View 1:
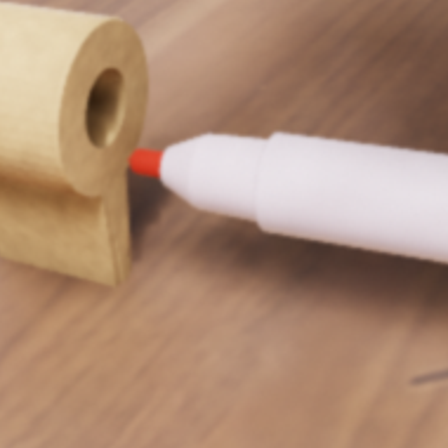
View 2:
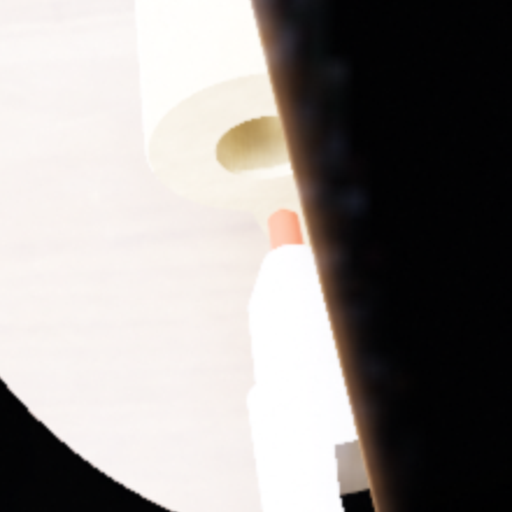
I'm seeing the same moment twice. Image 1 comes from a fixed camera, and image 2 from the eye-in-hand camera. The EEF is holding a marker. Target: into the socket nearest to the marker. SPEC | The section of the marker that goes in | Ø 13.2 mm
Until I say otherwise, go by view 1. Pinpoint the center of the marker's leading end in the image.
[127, 159]
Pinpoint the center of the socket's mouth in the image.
[106, 108]
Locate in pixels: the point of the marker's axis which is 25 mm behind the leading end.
[259, 179]
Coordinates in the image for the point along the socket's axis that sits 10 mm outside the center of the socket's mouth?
[157, 116]
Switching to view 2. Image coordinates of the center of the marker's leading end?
[280, 206]
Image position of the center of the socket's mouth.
[270, 148]
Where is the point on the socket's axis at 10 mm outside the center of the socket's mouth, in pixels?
[279, 214]
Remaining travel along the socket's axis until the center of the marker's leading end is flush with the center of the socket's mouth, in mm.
3.3 mm
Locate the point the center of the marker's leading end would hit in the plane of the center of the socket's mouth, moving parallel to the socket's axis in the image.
[278, 186]
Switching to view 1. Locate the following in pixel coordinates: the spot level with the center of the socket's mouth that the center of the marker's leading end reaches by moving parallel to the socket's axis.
[111, 156]
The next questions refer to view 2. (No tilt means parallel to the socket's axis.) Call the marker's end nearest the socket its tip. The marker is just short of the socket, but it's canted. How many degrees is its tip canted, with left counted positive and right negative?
+2°
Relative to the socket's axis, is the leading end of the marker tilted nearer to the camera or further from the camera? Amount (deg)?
Further, 1°
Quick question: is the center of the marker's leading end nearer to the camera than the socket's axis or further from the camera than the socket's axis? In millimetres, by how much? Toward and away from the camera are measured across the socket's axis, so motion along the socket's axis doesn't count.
Further, 9.6 mm
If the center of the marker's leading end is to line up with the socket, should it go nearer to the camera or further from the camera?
Nearer
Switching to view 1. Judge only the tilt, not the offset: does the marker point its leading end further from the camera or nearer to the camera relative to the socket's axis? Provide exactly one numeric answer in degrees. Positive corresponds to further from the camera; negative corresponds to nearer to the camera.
-1
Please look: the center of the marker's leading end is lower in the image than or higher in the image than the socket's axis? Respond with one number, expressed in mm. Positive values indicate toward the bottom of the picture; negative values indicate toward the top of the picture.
8.2
